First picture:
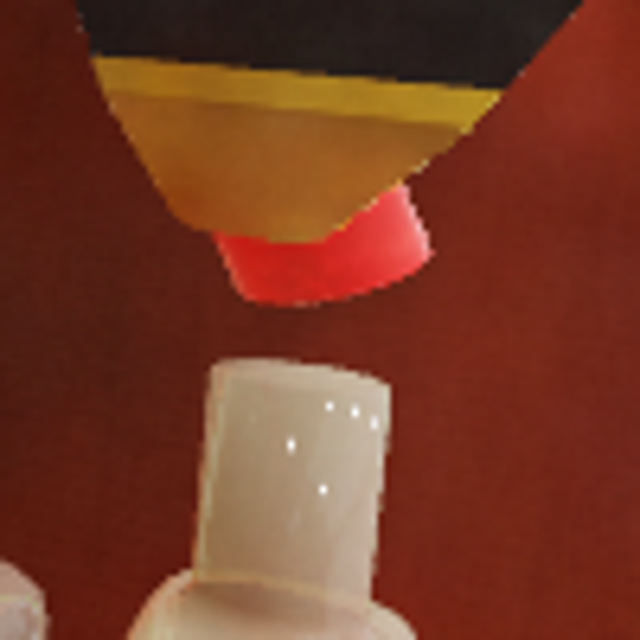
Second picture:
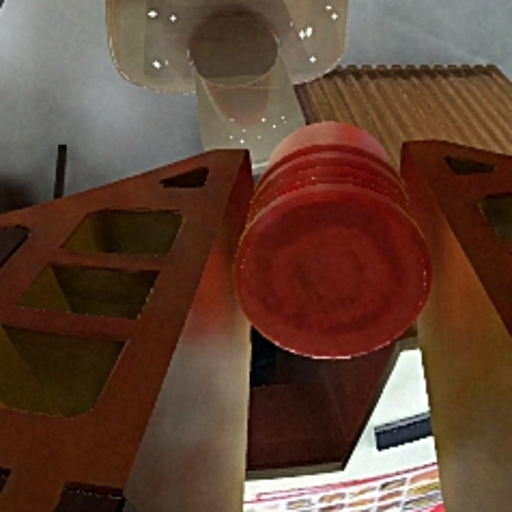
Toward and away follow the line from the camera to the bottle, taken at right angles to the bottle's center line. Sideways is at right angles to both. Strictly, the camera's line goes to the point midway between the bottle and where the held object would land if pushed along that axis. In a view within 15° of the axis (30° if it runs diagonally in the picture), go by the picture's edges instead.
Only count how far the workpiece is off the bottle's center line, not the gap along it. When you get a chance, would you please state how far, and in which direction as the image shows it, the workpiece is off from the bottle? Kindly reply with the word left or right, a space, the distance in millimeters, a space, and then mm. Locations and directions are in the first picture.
right 2.5 mm
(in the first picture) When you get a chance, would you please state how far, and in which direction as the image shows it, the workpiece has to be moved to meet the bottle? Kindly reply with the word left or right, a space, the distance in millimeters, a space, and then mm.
left 2.5 mm
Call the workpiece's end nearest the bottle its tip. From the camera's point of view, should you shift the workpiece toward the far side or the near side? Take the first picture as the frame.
The near side
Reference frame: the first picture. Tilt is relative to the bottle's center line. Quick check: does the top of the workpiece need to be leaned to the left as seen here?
No.
